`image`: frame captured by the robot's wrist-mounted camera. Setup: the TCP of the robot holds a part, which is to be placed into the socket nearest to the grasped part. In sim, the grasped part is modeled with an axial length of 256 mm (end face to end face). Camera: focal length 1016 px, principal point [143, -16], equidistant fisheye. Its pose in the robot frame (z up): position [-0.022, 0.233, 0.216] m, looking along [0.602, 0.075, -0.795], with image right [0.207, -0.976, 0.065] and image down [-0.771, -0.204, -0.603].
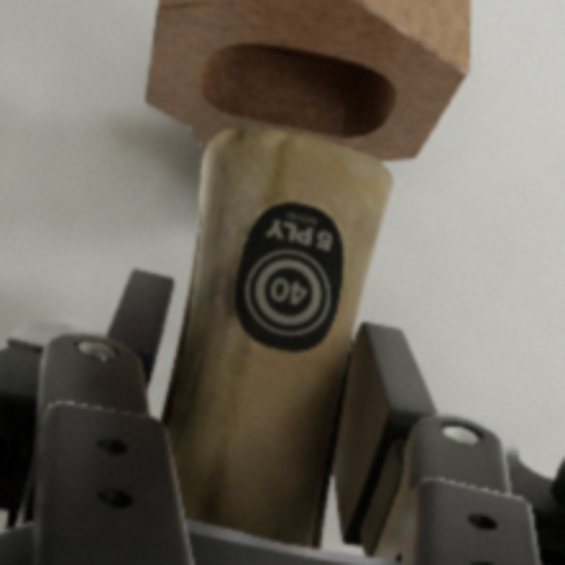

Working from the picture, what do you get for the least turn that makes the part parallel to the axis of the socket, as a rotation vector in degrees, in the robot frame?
[0, -7, 3]
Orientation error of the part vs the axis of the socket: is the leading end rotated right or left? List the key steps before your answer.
Leading end at [299, 170]
50 mm back along its center line: [243, 428]
If it were straight, that would be at [254, 443]
The difference has a component of 13.4 px left
At about 6.5 px/mm, that's 13.4 / 6.5 = 2.1 mm
Its rear end leans asin(2.1 / 50) = 2° that way, so its leading end points right
Final answer: Right
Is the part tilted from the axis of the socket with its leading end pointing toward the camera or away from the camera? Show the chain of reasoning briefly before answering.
If it were straight, the part would be seen about 62° from end-on
It's seen about 54° from end-on
Its rear end leans 62 - 54 = 8° toward the camera, so its leading end points away from the camera
Final answer: Away
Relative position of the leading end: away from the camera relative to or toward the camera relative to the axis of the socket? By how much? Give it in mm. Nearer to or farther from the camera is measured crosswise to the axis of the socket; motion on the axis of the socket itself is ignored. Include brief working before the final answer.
Leading end at [299, 170], socket at [297, 91]
Gap along the axis ≈ 13.5 mm
Pushed straight in, it lands at [308, 106]
Its miss has a component of 14.0 px away from the camera
Scale that way ≈ 2.93 px/mm
Offset = 14.0 / 2.93 = 4.8 mm
Final answer: 4.8 mm away
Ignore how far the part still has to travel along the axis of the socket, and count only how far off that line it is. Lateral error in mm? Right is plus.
2.3 mm
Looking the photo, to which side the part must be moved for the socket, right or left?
Left
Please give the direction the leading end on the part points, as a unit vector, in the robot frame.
[0.99, -0.06, -0.13]
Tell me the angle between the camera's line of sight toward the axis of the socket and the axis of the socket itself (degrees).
57
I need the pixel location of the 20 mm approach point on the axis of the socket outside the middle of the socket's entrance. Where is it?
[283, 188]
